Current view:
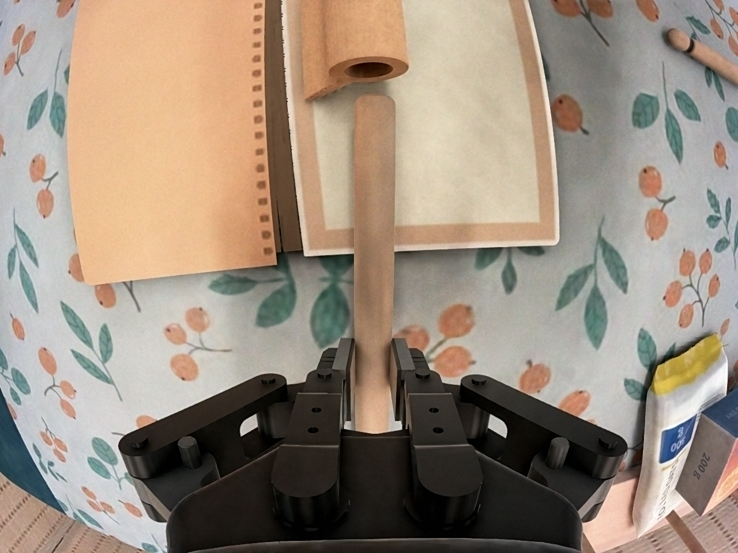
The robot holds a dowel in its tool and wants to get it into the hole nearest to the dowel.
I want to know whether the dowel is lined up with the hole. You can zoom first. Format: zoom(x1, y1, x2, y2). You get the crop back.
zoom(250, 10, 500, 260)
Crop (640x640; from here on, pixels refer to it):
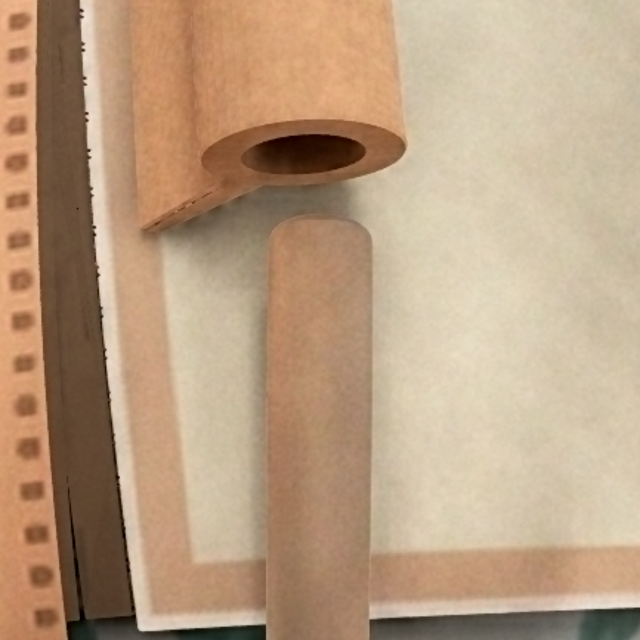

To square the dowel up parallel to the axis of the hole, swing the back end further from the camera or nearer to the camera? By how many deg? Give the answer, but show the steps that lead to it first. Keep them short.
If it were straight, the dowel would be seen about 75° from end-on
It's seen about 73° from end-on
Its back end leans 75 - 73 = 2° nearer to the camera, so its leading end points further from the camera
So: Further, 2°

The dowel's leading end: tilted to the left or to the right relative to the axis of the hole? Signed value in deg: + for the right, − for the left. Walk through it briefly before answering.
Leading end at (320, 217)
50 mm back along its center line: (318, 523)
If it were straight, that would be at (342, 522)
The difference has a component of 24.1 px to the left
At about 6.29 px/mm, that's 24.1 / 6.29 = 3.8 mm
Its back end leans asin(3.8 / 50) = 4° that way, so its leading end points to the right
So: 4

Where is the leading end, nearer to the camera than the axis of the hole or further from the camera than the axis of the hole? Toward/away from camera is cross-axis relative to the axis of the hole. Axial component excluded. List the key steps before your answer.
Leading end at (320, 217), hole at (303, 155)
Gap along the axis ≈ 8.0 mm
Pushed straight in, it lands at (317, 172)
Its miss has a component of 17.2 px further from the camera
Scale that way ≈ 1.98 px/mm
Offset = 17.2 / 1.98 = 8.7 mm
So: Further
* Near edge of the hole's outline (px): (301, 134)
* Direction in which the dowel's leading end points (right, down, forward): [0.01, -0.97, -0.23]
